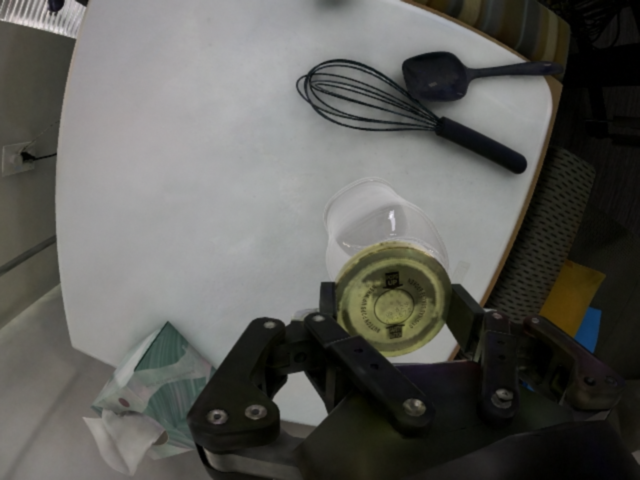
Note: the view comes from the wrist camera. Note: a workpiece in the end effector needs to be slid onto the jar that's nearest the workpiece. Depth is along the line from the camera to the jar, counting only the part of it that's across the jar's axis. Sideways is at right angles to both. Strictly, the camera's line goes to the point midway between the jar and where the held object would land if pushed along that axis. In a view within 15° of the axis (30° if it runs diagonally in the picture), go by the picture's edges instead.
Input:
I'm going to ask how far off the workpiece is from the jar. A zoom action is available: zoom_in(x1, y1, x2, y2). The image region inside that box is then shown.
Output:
zoom_in(290, 180, 540, 430)
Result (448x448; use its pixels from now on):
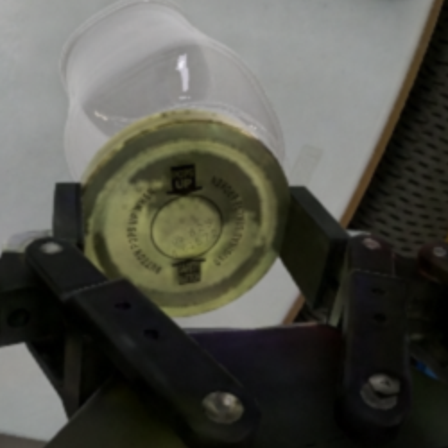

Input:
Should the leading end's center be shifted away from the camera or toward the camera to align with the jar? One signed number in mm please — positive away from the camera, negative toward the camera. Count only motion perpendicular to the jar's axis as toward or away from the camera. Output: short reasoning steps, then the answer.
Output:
Leading end at (179, 212), jar at (206, 205)
Gap along the axis ≈ 6.3 mm
Pushed straight on, it lands at (175, 202)
Its miss has a component of 15.7 px toward the camera
Scale that way ≈ 2.64 px/mm
Offset = 15.7 / 2.64 = 5.9 mm
Answer: 5.9

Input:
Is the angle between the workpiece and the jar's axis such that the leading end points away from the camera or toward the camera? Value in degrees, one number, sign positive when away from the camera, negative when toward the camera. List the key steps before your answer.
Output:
If it were straight, the workpiece would be seen about 33° from end-on
It's seen about 29° from end-on
Its back end leans 33 - 29 = 4° toward the camera, so its leading end points away from the camera
Answer: 4

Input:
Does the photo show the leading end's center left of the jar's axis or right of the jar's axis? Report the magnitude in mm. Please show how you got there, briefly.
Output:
Leading end at (179, 212), jar at (206, 205)
Gap along the axis ≈ 6.3 mm
Pushed straight on, it lands at (175, 202)
Its miss has a component of 27.1 px left
Scale that way ≈ 3.15 px/mm
Offset = 27.1 / 3.15 = 8.6 mm
Answer: Left, 8.6 mm

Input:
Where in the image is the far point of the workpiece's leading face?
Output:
(214, 289)

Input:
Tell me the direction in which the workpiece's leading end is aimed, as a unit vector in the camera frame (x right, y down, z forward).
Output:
[0.03, -0.27, 0.96]

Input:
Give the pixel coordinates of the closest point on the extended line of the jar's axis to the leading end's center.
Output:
(211, 215)
